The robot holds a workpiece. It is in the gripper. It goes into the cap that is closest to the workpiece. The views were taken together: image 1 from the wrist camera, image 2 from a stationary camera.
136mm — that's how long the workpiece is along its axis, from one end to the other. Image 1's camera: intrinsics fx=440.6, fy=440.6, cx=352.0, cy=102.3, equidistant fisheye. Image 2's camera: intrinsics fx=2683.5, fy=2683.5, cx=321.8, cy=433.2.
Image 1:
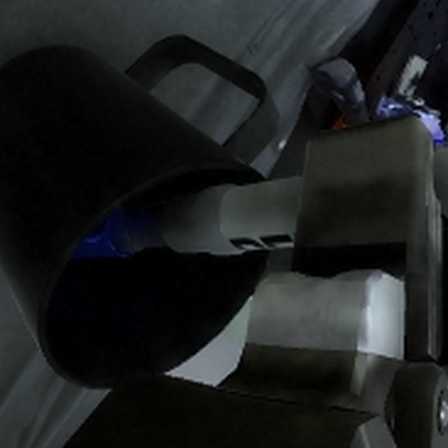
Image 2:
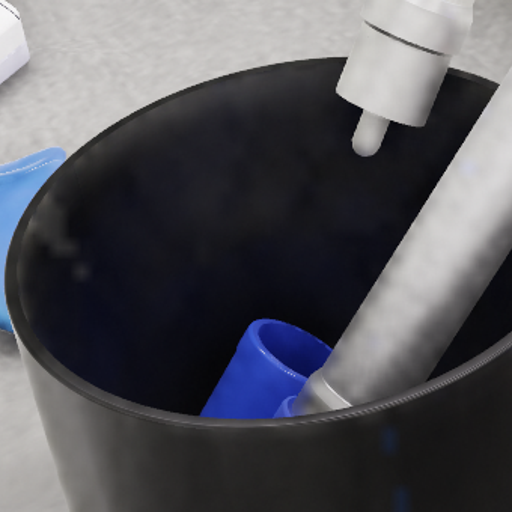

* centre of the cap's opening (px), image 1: [90, 211]
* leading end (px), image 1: [161, 225]
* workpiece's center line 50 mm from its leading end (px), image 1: [343, 205]
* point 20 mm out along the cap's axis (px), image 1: [139, 207]
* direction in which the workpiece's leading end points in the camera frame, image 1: [-0.90, 0.22, 0.37]
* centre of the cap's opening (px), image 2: [302, 353]
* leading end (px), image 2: [360, 155]
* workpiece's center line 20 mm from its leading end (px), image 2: [412, 26]
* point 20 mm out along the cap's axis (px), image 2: [367, 245]
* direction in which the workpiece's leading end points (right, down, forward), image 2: [-0.37, 0.89, 0.28]
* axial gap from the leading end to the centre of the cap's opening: 31.5 mm
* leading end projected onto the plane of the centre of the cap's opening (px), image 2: [257, 328]
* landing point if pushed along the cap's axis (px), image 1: [77, 230]
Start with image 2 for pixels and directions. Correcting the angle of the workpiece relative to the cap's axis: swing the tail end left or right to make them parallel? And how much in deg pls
right, 9°
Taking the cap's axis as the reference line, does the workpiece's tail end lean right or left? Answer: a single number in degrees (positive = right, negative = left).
-9
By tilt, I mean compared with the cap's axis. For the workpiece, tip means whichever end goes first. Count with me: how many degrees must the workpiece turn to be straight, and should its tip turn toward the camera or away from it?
7 degrees, away from the camera.
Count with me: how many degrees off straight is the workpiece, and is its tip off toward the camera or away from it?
7 degrees, toward the camera.
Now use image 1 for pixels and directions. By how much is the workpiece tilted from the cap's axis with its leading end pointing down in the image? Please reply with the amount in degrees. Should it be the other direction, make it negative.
1
